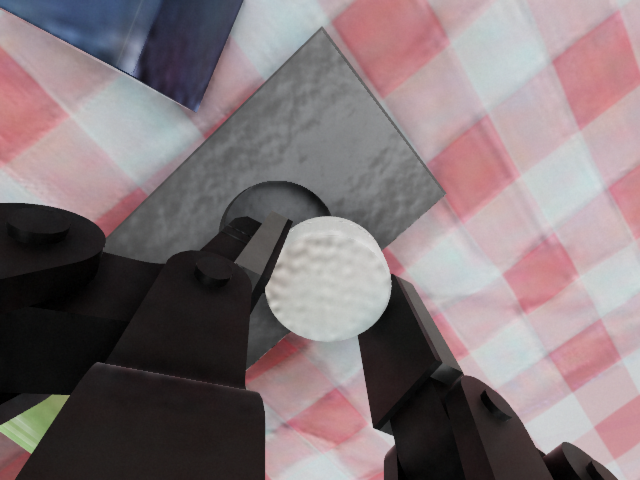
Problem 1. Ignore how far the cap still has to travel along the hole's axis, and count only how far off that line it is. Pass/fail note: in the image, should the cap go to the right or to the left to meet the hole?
To the left

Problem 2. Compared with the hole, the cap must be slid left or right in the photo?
Left

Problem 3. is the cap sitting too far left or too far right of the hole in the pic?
too far right

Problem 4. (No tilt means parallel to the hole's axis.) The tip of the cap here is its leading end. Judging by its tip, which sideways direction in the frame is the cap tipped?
Right

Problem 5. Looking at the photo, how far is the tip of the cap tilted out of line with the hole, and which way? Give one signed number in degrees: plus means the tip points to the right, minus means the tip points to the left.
8°

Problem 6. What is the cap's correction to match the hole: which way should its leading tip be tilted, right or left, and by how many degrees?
Left, 8 degrees

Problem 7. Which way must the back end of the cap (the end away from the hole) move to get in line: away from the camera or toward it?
Toward it

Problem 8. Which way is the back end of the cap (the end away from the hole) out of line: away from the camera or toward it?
Away from the camera

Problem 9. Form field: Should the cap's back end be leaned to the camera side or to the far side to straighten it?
The back end should be leaned 6° to the camera side.

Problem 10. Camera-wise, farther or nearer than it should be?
Farther

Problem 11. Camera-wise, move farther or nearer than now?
Nearer

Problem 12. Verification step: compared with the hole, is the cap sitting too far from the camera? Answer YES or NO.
YES
